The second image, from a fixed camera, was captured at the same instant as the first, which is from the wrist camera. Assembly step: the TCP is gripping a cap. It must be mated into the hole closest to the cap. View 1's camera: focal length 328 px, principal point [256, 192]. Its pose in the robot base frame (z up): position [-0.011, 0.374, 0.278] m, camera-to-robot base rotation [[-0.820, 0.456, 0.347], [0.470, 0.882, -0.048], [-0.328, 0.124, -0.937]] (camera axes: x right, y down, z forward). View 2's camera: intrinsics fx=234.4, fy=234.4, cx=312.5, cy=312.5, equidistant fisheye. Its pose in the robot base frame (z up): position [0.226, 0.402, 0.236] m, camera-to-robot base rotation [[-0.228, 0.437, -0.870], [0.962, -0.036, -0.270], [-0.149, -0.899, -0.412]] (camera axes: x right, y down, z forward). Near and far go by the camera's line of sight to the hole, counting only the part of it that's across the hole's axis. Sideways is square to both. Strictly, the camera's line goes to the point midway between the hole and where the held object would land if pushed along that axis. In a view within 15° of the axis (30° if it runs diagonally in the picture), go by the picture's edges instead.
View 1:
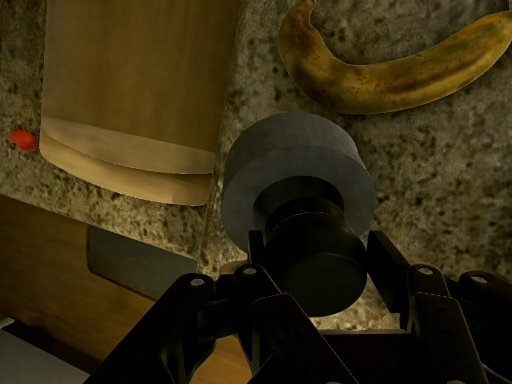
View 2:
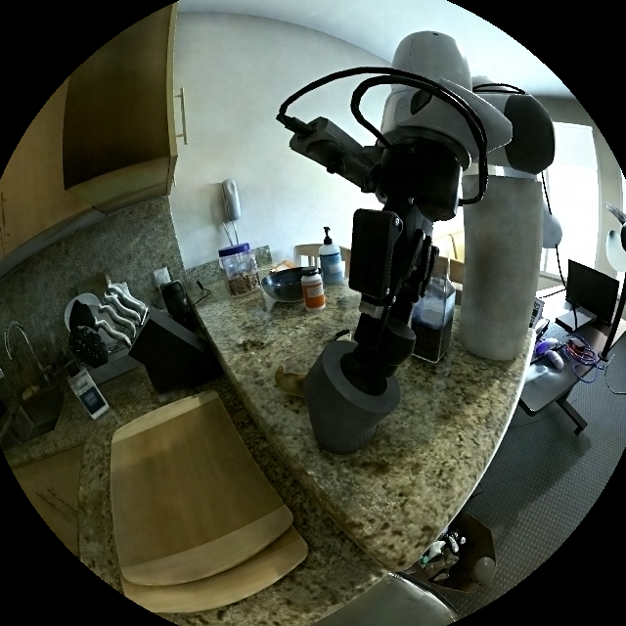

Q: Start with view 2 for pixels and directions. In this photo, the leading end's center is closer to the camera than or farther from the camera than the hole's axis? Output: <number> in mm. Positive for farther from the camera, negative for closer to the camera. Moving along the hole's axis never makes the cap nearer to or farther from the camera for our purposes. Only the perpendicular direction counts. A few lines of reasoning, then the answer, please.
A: View 2: leading end at [374, 360], hole at [364, 372]
View 1: leading end at [305, 232], hole at [297, 214]
Let g be the gap along the axis, d the offset away from view 2's camera, and s the offset to the right in view 2
s ≈ -0.5 mm
In view 2 it looks 15.6 mm out along the axis: 0.84 g + 0.54 d = 15.6
In view 1 it looks 2.5 mm across the axis (right is positive): 1.0 d = 2.5
Solving: g = 17.0 mm, d = 2.5 mm
So: +2.5
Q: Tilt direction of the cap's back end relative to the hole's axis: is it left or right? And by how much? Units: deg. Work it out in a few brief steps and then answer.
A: Leading end at [374, 360]
30 mm back along its center line: [389, 336]
If it were straight, that would be at [392, 338]
The difference has a component of 3.6 px left
At about 1.07 px/mm, that's 3.6 / 1.07 = 3.4 mm
Its back end leans asin(3.4 / 30) = 7° that way, so its leading end points right
So: Left, 7 deg
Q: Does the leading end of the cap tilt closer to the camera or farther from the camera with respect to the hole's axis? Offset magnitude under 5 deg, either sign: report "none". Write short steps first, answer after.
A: If it were straight, the cap would be seen about 61° from end-on
It's seen about 62° from end-on
Its back end leans 62 - 61 = 1° farther from the camera, so its leading end points closer to the camera
So: none
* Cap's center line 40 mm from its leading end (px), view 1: [318, 283]
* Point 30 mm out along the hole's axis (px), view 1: [304, 250]
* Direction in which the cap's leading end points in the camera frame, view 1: [-0.02, -0.50, 0.86]
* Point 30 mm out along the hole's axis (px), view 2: [381, 352]
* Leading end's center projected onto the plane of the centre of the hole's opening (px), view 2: [365, 371]
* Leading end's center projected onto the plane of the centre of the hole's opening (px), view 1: [301, 212]
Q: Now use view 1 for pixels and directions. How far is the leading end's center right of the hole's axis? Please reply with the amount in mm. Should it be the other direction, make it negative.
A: +2.5
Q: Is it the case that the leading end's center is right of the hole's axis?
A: Yes
